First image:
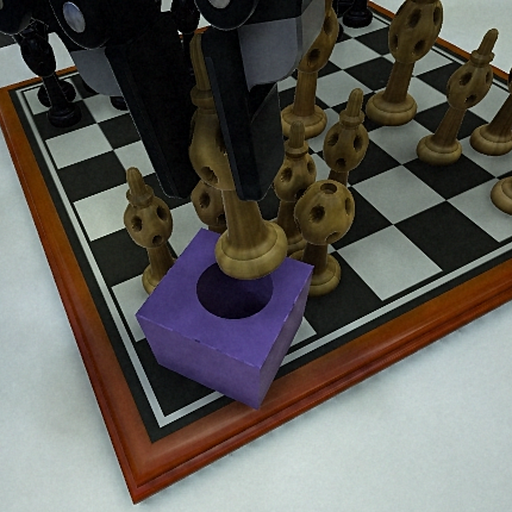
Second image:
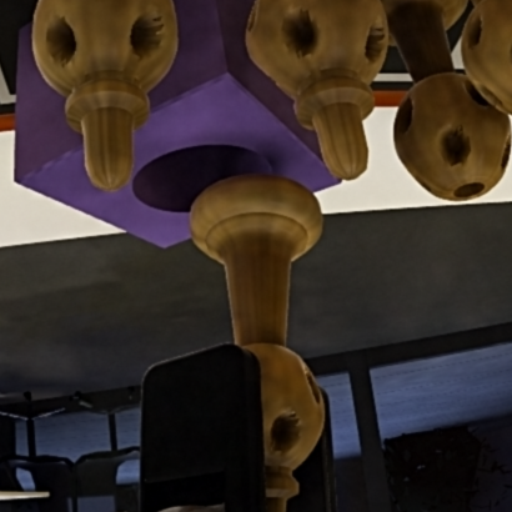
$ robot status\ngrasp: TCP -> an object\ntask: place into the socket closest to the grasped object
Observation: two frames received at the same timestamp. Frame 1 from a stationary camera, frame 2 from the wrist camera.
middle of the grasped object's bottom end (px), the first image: [252, 254]
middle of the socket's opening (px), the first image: [234, 287]
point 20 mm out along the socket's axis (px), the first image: [232, 250]
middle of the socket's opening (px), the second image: [202, 181]
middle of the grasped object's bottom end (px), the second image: [255, 210]
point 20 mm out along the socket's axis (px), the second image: [213, 267]
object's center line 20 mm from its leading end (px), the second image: [258, 297]
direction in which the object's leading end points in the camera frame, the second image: [-0.02, -0.90, 0.44]
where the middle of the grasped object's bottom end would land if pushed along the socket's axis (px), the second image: [248, 170]
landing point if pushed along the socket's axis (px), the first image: [252, 271]
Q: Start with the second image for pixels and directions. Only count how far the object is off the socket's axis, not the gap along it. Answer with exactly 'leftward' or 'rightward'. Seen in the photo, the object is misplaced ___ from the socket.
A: rightward
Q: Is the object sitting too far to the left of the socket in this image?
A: No
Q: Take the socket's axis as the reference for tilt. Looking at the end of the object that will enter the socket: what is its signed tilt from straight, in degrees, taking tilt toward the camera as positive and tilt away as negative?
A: -9°
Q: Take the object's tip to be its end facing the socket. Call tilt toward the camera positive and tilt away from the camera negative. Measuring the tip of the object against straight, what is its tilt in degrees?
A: -9°
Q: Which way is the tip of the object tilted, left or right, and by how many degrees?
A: Right, 6 degrees
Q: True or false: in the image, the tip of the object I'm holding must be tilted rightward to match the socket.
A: False
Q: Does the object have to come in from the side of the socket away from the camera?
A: No
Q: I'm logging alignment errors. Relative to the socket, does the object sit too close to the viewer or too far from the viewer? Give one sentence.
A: It sits too close to the viewer.
